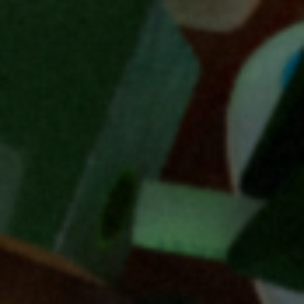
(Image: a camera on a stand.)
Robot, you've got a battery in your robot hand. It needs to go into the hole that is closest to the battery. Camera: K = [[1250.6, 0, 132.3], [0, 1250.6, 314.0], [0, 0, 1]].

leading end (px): (135, 211)
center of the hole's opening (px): (117, 207)
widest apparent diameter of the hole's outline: 75 px
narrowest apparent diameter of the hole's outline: 23 px
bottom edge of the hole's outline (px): (104, 243)
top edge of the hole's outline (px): (129, 171)
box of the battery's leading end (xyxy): [129, 179, 141, 243]
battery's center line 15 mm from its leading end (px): (230, 227)
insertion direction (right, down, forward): [-0.90, -0.34, 0.27]
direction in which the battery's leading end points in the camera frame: [-0.98, -0.17, 0.06]
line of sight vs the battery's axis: 86°
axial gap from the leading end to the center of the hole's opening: 2 mm
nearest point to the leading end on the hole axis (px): (129, 211)
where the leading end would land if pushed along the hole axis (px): (124, 207)

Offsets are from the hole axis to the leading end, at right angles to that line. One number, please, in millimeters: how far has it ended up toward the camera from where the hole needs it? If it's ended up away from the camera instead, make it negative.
-3 mm

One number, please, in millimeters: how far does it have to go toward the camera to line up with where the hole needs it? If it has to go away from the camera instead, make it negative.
+3 mm

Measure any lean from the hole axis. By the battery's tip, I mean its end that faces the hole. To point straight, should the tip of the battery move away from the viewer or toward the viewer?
away

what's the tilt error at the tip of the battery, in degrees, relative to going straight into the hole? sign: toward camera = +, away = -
+13°

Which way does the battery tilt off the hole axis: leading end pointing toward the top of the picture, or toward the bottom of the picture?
down

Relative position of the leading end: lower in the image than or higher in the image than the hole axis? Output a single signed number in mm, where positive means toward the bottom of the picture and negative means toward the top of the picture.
0
